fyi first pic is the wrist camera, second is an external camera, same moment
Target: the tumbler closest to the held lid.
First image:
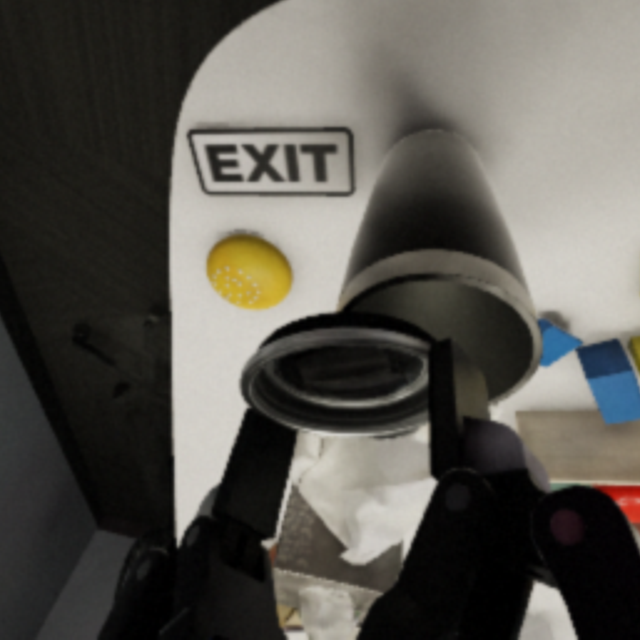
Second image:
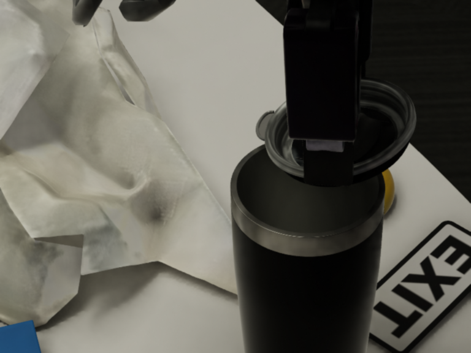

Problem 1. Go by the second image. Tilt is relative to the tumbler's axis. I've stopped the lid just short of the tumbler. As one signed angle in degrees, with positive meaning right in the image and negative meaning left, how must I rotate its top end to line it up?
13°

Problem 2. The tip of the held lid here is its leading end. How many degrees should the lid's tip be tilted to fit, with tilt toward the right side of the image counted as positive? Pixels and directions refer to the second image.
-13°

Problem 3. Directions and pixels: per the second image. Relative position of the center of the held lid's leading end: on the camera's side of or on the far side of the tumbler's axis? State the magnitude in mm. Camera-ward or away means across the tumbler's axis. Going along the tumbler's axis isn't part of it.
far side, 22 mm

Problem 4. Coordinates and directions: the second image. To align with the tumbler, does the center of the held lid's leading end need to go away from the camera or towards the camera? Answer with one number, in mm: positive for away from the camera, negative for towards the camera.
-22

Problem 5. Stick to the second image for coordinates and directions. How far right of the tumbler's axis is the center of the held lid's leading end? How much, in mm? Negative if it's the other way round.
+16

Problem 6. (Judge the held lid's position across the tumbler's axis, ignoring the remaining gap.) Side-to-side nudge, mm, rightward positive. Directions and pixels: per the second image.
-16 mm

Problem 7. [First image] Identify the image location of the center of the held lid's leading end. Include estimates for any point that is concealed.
[350, 365]

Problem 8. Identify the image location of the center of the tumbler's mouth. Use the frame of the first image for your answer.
[431, 354]

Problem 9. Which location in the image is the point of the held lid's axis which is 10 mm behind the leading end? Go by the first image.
[350, 392]

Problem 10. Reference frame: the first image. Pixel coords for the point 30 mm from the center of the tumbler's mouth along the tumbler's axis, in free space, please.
[432, 433]

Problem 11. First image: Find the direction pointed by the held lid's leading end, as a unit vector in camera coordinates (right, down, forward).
[0.01, -0.76, 0.65]

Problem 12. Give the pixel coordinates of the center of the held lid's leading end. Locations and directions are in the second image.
[343, 142]

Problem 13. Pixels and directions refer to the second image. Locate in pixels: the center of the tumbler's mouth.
[307, 184]

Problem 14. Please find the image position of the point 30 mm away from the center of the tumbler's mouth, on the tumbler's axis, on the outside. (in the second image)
[308, 133]

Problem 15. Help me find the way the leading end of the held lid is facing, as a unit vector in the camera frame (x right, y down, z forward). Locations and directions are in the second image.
[0.25, 0.75, 0.62]

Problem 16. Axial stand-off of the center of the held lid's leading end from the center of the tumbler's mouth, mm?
7 mm

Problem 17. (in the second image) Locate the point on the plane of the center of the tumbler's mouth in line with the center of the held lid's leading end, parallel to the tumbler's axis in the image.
[343, 154]

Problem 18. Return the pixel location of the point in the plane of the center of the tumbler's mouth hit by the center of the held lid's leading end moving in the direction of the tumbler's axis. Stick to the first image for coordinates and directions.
[353, 349]

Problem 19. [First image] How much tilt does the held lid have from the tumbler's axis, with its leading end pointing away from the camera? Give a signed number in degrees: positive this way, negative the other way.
-10

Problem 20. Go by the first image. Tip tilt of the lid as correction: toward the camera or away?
As correction, the tip should be tilted 10° away from the camera.
